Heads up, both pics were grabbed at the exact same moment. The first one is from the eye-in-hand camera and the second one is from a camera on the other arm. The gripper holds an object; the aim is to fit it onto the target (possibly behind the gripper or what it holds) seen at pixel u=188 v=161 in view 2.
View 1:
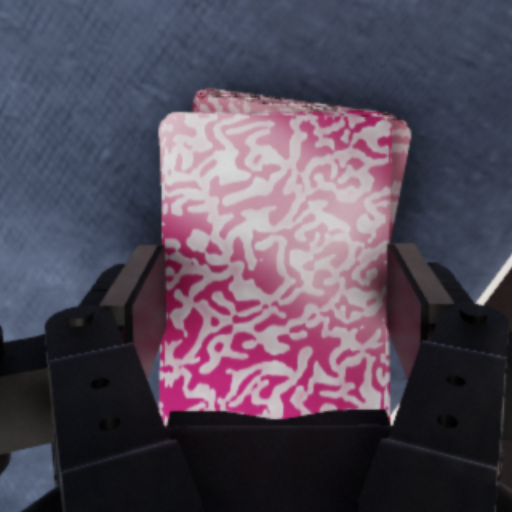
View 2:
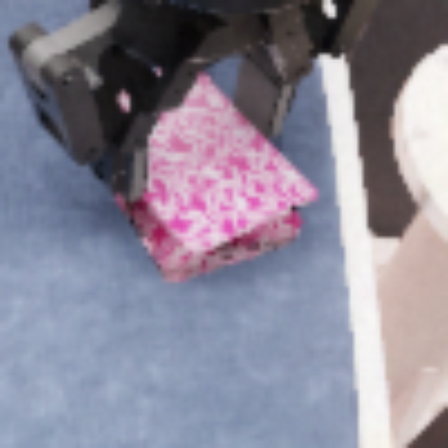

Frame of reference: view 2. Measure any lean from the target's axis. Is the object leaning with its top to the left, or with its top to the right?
Top to the left
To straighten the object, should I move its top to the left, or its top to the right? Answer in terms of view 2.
Top to the right
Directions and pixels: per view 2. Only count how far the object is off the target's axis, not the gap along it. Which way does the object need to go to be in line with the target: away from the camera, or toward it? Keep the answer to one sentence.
It needs to go away from the camera.
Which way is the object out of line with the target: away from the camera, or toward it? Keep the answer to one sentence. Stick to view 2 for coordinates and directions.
It is out of line toward the camera.
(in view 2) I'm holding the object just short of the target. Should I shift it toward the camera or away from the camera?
I should shift it away from the camera.
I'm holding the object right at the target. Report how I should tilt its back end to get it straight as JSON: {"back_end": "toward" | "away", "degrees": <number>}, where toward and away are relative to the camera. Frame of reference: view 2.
{"back_end": "toward", "degrees": 5}
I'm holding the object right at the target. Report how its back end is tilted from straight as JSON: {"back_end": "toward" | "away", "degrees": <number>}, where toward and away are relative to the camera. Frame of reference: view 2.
{"back_end": "away", "degrees": 5}
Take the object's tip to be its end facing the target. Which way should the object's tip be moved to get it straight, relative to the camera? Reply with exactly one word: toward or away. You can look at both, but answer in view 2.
away
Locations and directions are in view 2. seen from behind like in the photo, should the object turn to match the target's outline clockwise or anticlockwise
clockwise
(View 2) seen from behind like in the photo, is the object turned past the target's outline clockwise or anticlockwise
anticlockwise
